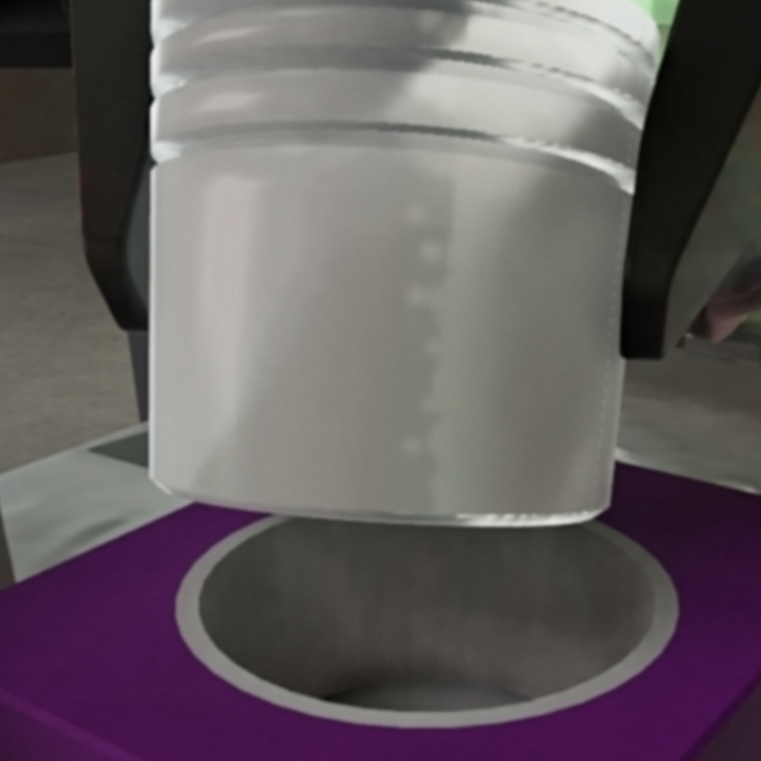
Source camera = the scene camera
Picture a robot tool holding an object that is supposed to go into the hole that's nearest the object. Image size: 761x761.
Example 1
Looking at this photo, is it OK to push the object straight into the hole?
No. Tilt the object's tail end 4 degrees to the left and 18 degrees nearer to the camera, pivoting on its leading end. Move the object 4.5 mm to the right and 1.9 mm nearer to the camera. Then push it straight in.
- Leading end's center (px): (380, 497)
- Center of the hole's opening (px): (425, 587)
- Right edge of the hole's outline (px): (651, 584)
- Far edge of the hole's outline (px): (421, 497)
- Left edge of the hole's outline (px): (200, 589)
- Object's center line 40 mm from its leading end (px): (405, 50)
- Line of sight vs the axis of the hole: 62 degrees
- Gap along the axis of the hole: 9.0 mm
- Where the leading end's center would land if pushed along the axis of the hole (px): (382, 579)
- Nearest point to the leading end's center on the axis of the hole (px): (425, 504)
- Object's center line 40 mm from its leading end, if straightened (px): (369, 32)
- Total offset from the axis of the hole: 4.8 mm
